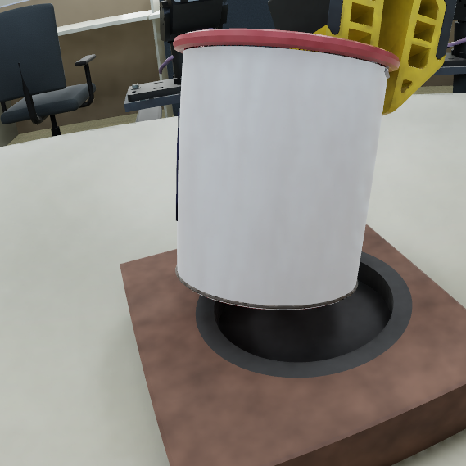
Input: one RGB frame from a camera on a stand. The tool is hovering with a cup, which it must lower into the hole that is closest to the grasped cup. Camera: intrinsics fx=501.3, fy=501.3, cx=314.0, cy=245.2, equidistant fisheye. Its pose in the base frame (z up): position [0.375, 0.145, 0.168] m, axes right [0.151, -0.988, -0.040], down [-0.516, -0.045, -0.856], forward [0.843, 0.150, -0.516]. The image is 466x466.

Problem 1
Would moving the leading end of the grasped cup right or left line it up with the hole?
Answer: right
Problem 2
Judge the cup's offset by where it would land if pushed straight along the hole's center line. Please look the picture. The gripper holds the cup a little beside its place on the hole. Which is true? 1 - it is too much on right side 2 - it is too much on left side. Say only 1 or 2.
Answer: 2
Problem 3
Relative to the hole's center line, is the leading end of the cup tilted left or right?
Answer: left
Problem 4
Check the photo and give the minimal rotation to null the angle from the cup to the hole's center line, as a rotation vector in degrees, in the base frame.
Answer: [-6, -17, 0]
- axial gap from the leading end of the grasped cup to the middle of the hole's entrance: 0.0122 m
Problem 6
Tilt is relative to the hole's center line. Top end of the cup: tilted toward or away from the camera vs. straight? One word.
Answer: away
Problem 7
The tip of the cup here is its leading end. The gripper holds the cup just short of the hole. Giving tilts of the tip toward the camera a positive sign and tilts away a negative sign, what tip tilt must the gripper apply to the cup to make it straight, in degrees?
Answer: -15°
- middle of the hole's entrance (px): (303, 299)
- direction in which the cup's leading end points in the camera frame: [-0.10, 0.96, 0.27]
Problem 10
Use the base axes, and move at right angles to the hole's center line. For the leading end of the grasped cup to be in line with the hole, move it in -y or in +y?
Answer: -y
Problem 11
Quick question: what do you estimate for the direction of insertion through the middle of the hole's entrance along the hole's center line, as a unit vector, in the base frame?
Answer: [0.00, 0.00, -1.00]
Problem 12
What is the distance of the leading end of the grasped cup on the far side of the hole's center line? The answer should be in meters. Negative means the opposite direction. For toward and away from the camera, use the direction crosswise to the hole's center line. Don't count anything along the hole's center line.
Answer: 0.0030
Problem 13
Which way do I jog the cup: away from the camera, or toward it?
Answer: toward
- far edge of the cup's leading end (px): (263, 250)
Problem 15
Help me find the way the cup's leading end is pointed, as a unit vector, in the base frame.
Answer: [-0.28, 0.10, -0.95]
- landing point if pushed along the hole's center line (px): (269, 298)
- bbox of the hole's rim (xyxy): [213, 251, 393, 361]
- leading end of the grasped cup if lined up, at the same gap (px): (301, 276)
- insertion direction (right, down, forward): [0.04, 0.86, 0.52]
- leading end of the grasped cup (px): (266, 276)
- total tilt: 17°
